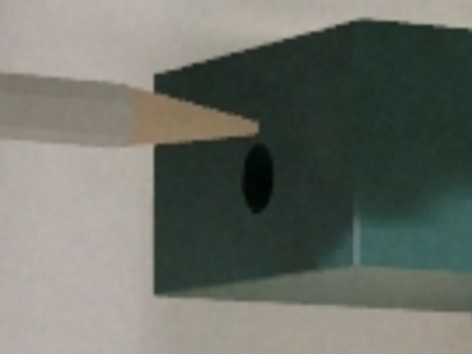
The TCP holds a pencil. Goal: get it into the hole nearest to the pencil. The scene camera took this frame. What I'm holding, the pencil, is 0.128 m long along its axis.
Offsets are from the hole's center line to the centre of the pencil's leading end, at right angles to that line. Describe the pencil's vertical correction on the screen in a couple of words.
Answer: Move it down

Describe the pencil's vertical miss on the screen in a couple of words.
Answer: Too far up

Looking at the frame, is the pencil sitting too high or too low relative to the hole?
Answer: Too high

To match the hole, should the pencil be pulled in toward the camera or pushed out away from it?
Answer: Pushed out

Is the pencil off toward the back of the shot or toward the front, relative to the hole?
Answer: Toward the front

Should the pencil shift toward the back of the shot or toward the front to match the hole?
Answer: Toward the back
